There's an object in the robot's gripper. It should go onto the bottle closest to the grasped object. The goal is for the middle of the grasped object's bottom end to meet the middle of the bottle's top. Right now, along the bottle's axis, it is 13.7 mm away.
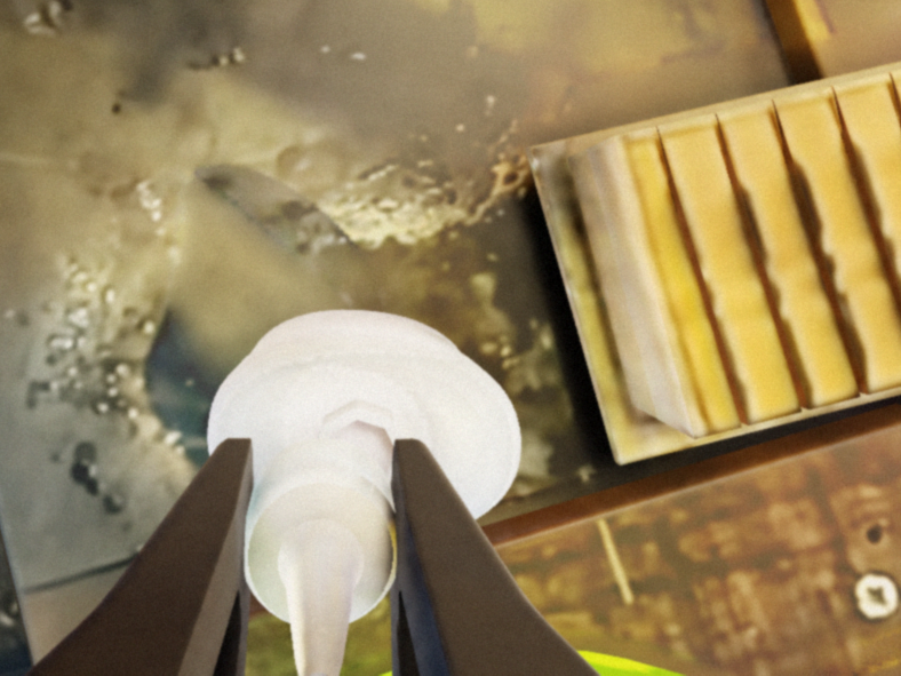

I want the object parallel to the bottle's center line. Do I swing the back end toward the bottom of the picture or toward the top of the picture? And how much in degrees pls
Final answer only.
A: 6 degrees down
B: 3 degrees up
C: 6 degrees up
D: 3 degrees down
C
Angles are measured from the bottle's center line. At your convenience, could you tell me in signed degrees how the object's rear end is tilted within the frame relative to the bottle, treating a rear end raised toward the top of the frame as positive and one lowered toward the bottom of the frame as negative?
-6°
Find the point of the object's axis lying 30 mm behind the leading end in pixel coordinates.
(319, 652)
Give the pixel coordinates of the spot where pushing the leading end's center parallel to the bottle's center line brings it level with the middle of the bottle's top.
(325, 483)
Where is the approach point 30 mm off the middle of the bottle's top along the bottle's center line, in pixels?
(360, 524)
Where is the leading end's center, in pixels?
(321, 512)
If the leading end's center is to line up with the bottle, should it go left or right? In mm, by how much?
Right, 4.3 mm
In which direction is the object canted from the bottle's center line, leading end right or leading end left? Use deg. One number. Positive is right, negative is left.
-2
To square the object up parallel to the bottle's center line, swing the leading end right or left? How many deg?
Right, 2 degrees
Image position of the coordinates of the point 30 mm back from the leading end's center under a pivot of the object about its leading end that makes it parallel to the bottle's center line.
(307, 609)
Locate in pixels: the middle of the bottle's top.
(360, 458)
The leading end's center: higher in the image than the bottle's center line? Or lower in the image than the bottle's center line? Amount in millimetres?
Lower, 3.0 mm
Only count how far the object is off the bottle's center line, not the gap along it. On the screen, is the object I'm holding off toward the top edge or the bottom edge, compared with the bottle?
bottom
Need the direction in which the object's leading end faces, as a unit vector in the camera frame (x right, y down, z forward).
[-0.04, 0.02, 1.00]
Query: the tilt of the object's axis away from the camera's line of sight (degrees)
20 degrees
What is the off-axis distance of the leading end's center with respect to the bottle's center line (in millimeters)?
5.2 mm
